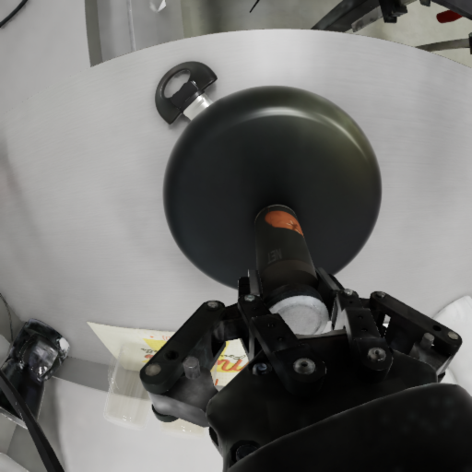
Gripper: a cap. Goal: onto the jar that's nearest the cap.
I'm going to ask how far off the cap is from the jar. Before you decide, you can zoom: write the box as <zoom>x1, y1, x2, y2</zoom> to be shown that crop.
<zoom>230, 240, 360, 370</zoom>
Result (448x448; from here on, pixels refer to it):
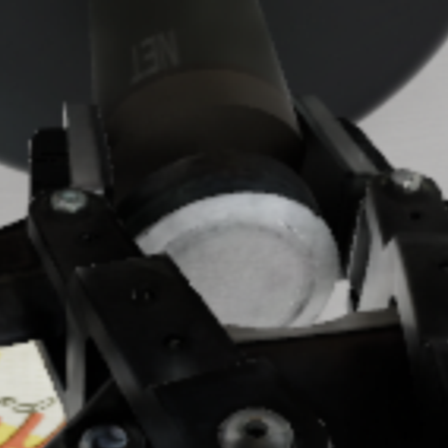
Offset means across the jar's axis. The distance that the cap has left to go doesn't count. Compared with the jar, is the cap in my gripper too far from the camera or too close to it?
It's too far from the camera.
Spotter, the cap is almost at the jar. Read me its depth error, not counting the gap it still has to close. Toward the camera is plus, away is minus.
-3.4 mm
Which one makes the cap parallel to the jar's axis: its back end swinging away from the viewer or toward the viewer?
away
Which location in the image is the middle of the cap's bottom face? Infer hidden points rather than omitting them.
(210, 245)
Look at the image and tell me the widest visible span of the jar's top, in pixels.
214
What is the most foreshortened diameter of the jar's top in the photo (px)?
145
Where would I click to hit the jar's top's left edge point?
(98, 205)
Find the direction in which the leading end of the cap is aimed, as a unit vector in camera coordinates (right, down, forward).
[-0.01, -0.37, 0.93]
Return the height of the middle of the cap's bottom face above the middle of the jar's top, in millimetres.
11.6
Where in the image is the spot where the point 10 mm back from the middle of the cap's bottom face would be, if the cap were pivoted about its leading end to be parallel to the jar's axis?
(218, 289)
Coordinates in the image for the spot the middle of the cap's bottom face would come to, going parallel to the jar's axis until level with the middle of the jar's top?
(202, 198)
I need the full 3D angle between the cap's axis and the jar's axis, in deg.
12
